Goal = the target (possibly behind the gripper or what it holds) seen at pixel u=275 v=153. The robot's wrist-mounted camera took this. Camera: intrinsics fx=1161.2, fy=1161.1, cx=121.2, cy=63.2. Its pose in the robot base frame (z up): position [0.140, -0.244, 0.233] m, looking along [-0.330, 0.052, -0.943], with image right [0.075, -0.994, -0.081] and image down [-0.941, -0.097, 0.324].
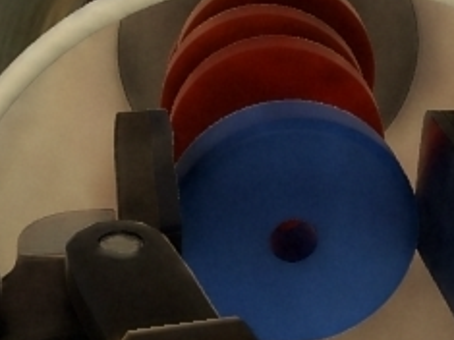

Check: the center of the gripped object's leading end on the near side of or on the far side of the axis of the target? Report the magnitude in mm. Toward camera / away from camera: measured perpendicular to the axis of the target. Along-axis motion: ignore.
Near side, 0.5 mm
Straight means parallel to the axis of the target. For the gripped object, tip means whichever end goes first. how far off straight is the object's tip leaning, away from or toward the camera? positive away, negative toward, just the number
-3°
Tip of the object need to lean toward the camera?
No
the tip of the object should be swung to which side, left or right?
right
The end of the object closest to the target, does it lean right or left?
It leans left.
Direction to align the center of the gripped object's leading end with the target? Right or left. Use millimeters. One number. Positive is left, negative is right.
+0.1
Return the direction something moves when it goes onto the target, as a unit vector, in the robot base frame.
[0.00, 0.00, -1.00]
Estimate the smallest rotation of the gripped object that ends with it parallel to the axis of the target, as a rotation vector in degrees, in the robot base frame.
[-6, 1, 0]
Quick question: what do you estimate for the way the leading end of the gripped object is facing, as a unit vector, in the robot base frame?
[0.02, 0.11, -0.99]
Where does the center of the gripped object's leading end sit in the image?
(282, 208)
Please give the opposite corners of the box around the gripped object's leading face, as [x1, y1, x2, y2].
[161, 96, 403, 313]
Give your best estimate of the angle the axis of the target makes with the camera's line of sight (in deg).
23°
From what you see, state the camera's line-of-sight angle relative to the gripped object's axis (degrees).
29°
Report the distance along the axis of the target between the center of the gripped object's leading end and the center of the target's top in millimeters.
22.1 mm
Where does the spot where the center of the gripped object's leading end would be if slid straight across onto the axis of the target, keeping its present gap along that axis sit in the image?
(282, 211)
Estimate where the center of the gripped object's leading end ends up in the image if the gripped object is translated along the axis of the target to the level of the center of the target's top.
(276, 151)
